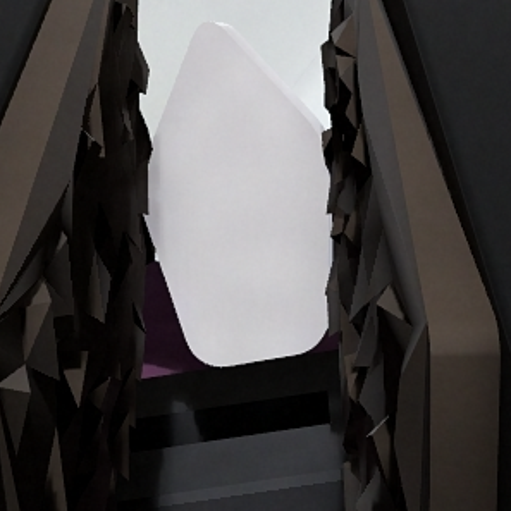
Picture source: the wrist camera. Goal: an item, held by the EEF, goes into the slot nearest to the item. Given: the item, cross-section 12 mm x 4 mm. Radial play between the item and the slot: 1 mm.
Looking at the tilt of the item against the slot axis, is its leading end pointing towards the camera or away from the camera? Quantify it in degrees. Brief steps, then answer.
If it were straight, the item would be seen about 72° from end-on
It's seen about 79° from end-on
Its rear end leans 79 - 72 = 7° away from the camera, so its leading end points towards the camera
So: towards, 7°
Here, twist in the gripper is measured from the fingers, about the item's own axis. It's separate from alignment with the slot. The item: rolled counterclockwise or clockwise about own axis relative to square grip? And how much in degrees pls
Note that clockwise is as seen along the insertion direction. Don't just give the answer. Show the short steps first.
Across its leading end, its midline runs from (199, 362) to (332, 348)
Square in the fingers, that would run from (197, 365) to (332, 345)
So it's rolled about 10° clockwise
So: clockwise, 10°
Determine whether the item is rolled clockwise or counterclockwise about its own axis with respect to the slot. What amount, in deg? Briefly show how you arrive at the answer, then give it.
Across its leading end, its midline runs from (199, 362) to (332, 348)
Matched to the slot, that would run from (197, 364) to (332, 346)
So it's rolled about 8° clockwise
So: clockwise, 8°
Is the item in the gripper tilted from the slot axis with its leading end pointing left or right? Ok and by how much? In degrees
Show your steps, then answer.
Leading end at (265, 355)
20 mm back along its center line: (221, 42)
If it were straight, that would be at (214, 44)
The difference has a component of 7.9 px right
At about 16.04 px/mm, that's 7.9 / 16.04 = 0.5 mm
Its rear end leans asin(0.5 / 20) = 1° that way, so its leading end points left
So: left, 1°
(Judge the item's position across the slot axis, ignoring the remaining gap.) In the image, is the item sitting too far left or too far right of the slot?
Right
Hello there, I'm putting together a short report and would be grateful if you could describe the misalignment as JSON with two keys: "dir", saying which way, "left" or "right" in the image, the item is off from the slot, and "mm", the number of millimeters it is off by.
{"dir": "right", "mm": 3.3}
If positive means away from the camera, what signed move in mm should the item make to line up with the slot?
+3.7 mm
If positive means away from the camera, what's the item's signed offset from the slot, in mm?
-3.7 mm
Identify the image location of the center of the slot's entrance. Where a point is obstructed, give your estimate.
(223, 421)
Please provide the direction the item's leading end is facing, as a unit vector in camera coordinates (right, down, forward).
[0.14, 0.99, 0.00]
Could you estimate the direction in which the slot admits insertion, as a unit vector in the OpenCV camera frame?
[0.15, 0.98, 0.12]
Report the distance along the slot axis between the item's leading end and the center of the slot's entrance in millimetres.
5.2 mm
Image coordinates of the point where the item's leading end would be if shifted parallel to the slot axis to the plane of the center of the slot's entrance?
(277, 433)
